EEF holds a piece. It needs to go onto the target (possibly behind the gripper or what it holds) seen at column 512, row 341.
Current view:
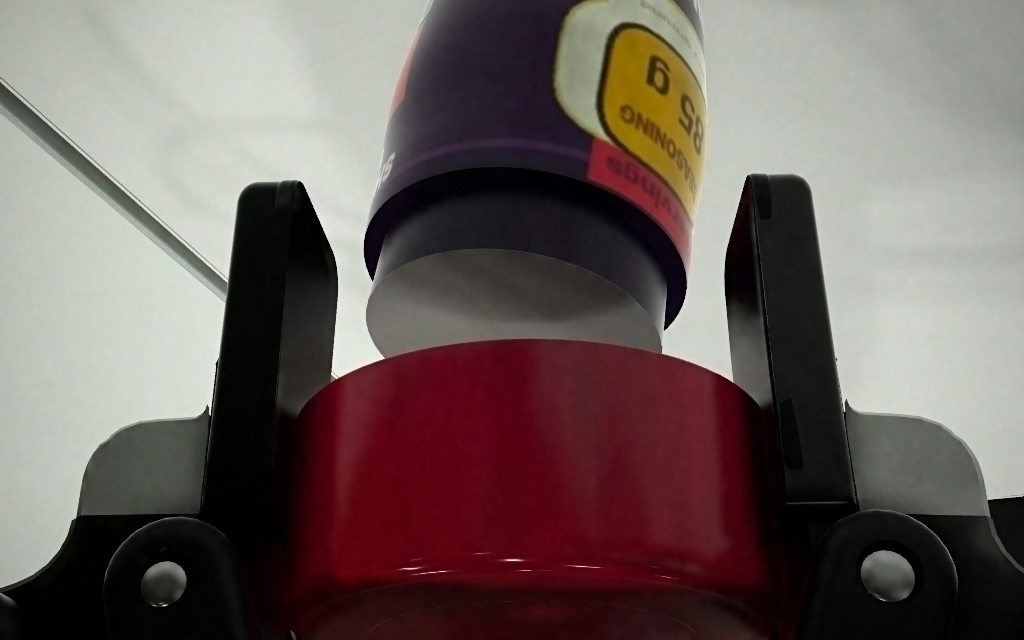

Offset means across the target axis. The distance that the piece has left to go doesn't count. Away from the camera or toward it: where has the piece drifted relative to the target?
Toward it
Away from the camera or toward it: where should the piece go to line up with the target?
Away from it
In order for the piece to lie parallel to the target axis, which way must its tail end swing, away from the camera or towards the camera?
towards
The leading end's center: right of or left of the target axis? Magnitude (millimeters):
right, 4.2 mm
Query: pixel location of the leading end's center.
[530, 442]
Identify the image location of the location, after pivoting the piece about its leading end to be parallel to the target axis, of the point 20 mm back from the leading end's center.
[503, 619]
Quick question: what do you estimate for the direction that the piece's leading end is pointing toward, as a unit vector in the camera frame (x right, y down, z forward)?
[0.00, -0.88, 0.47]
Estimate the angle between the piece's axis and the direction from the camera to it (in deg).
68°
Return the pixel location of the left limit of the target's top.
[364, 318]
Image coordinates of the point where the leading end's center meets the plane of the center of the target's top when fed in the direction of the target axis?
[561, 236]
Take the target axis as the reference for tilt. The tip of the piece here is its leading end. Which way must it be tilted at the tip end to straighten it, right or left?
right
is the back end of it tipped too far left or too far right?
right
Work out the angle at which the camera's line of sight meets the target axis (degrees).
57°
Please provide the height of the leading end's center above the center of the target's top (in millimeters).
28.9 mm
